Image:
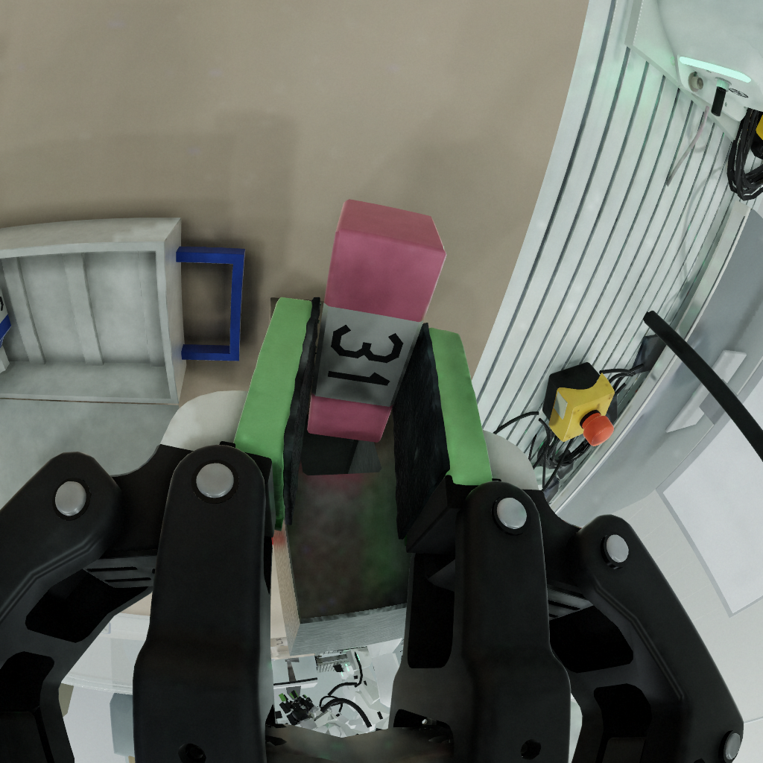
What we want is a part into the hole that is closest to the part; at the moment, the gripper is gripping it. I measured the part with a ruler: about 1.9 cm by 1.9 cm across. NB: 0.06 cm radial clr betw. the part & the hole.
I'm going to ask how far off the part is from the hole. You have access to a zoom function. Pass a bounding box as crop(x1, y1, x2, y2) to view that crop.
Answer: crop(230, 130, 620, 520)
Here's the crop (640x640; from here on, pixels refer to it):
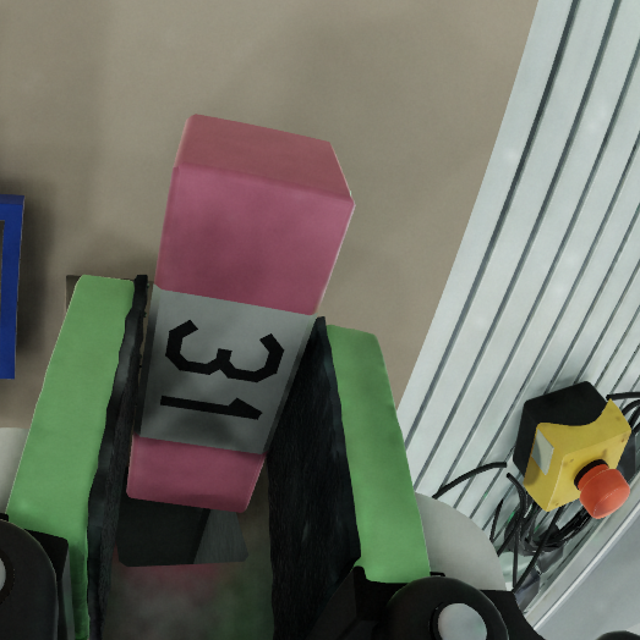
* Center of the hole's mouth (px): [175, 512]
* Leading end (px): [189, 463]
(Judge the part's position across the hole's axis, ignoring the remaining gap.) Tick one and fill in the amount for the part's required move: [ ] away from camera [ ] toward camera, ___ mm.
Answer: Toward camera, 8.7 mm
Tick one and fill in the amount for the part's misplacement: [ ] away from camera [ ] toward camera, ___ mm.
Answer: Away from camera, 8.7 mm
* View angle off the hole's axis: 41°
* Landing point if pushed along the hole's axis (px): [185, 475]
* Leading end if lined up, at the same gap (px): [178, 500]
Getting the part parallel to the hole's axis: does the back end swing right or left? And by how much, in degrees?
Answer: Right, 1°
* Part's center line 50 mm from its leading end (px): [257, 180]
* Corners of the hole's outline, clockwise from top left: [106, 466], [221, 466], [250, 561], [119, 567]
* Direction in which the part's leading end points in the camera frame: [-0.22, 0.70, 0.68]
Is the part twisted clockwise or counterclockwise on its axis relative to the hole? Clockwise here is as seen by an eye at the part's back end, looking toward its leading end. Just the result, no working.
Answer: Clockwise
